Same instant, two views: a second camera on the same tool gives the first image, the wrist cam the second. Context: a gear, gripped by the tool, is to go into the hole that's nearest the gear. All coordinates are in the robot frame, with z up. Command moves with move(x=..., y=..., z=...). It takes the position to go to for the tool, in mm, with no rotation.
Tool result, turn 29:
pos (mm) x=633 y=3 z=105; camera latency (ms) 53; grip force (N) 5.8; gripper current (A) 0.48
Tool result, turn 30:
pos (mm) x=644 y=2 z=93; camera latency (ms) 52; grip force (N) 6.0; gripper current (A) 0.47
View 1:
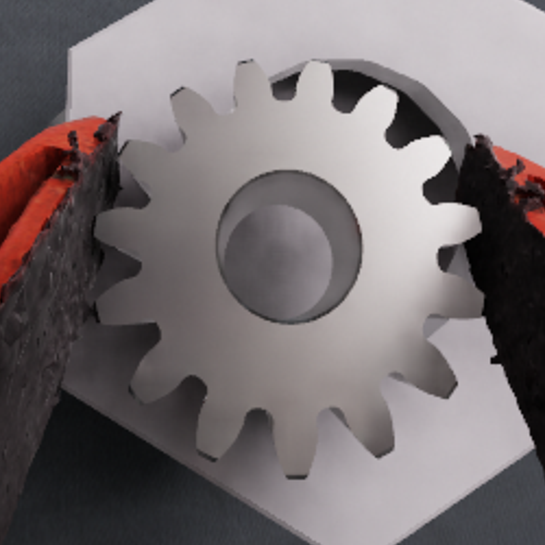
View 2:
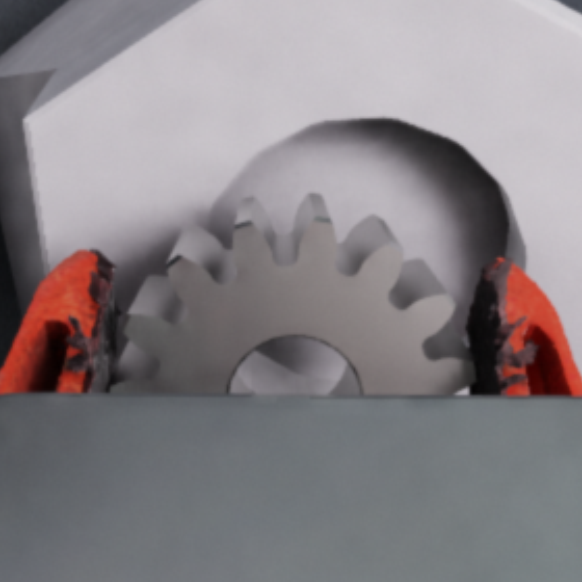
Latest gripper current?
0.47 A
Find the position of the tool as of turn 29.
x=633 y=3 z=105
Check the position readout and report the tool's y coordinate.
2 mm
